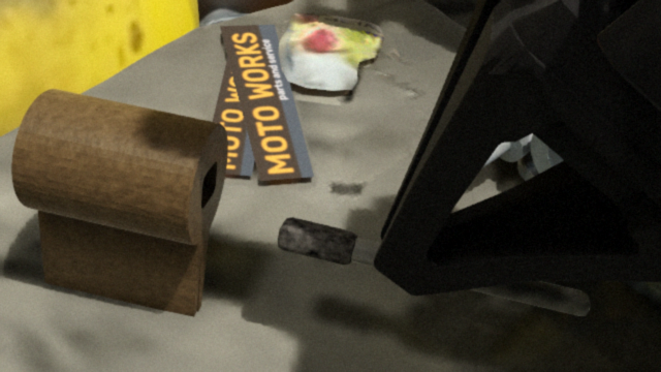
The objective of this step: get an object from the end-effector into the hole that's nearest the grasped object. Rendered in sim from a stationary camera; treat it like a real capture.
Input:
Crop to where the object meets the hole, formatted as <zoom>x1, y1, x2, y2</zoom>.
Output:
<zoom>120, 52, 440, 372</zoom>
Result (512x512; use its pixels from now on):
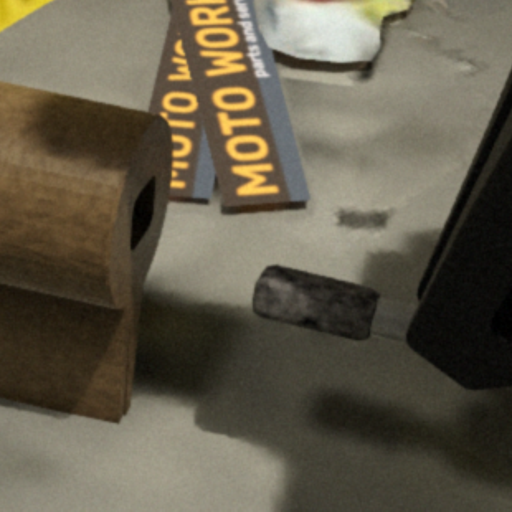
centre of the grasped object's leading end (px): [256, 287]
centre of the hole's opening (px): [143, 212]
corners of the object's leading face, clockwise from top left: [266, 260], [259, 296], [247, 316], [254, 278]
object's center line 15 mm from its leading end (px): [346, 309]
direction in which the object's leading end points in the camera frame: [-0.97, -0.22, 0.09]
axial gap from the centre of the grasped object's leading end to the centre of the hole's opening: 22 mm
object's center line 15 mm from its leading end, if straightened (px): [346, 307]
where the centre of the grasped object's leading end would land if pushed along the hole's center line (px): [128, 259]
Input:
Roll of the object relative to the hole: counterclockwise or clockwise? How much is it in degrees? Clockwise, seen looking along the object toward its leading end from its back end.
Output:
9° clockwise
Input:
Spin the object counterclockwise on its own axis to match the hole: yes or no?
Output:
yes
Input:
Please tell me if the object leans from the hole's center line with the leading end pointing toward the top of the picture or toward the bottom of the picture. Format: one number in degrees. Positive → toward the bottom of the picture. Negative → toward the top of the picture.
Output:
-1
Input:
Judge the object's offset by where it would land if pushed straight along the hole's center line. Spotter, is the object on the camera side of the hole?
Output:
Yes
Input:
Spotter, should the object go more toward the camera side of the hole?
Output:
No
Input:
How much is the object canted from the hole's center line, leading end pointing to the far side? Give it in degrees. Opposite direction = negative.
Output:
0
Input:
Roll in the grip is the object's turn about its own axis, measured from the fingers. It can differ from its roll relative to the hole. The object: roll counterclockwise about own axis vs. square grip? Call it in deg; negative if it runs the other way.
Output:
-19
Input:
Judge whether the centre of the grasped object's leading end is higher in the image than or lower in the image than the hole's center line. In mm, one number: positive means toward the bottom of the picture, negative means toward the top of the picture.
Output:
8
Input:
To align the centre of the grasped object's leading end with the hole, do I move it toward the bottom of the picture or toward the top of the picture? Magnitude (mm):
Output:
8 mm up
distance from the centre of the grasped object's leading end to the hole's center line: 8 mm
